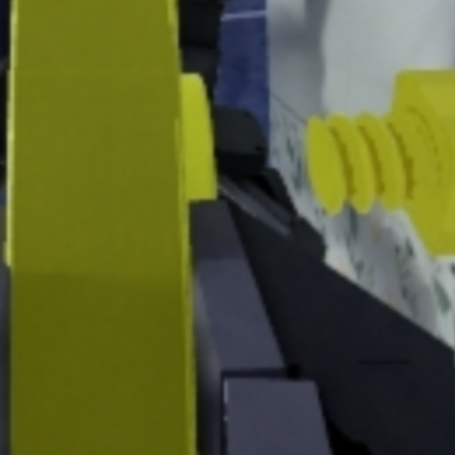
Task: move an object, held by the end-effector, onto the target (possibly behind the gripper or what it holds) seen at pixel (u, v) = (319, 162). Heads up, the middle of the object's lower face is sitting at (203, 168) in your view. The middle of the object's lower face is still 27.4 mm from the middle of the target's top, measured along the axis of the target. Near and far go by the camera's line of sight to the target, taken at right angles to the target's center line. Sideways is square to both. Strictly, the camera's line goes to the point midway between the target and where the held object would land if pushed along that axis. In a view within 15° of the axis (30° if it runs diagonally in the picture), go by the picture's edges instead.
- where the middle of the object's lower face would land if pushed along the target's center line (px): (322, 163)
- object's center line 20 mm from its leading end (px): (115, 170)

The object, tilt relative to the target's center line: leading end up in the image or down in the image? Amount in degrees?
1 degree down

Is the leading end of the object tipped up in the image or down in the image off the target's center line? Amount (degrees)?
1 degree down

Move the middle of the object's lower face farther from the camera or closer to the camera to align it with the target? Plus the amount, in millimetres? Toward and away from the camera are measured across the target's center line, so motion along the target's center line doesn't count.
Hard to tell from this view: probably between 2.0 mm closer and 10.0 mm farther. A closer look or another angle would help.

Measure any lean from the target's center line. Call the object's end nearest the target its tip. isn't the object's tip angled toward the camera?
yes
